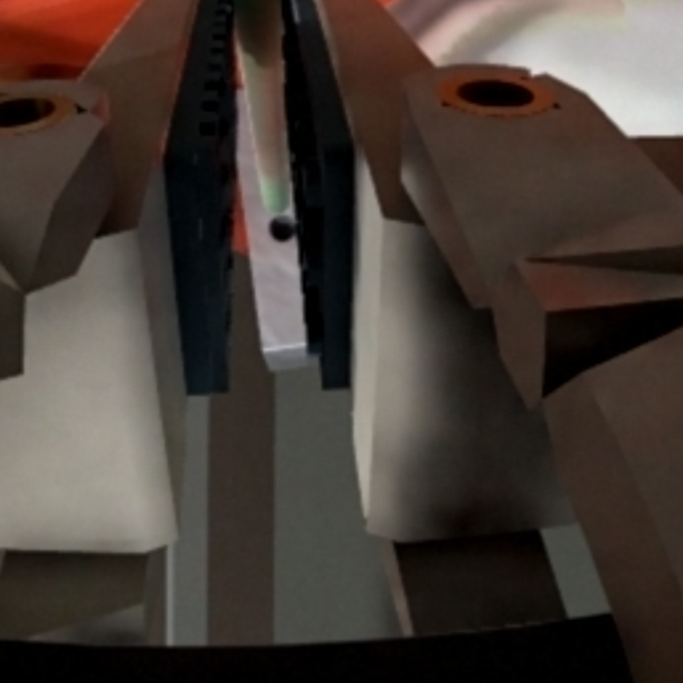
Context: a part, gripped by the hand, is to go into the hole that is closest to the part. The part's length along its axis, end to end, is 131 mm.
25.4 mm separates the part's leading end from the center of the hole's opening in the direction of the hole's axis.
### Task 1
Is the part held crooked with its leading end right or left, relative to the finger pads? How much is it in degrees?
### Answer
1° right
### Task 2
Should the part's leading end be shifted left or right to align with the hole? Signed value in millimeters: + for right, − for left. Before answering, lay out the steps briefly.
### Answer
Leading end at (276, 200), hole at (282, 228)
Gap along the axis ≈ 25.4 mm
Pushed straight in, it lands at (279, 227)
Its miss has a component of 3.5 px left
Scale that way ≈ 3.66 px/mm
Offset = 3.5 / 3.66 = 1.0 mm
Answer: 1.0
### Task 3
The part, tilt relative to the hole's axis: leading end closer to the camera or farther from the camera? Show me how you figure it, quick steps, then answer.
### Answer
If it were straight, the part would be seen about 17° from end-on
It's seen about 12° from end-on
Its tail end leans 17 - 12 = 5° closer to the camera, so its leading end points farther from the camera
Answer: Farther
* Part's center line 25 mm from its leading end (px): (273, 175)
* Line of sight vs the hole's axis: 15°
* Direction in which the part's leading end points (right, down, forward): [0.04, 0.22, 0.97]
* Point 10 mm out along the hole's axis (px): (281, 218)
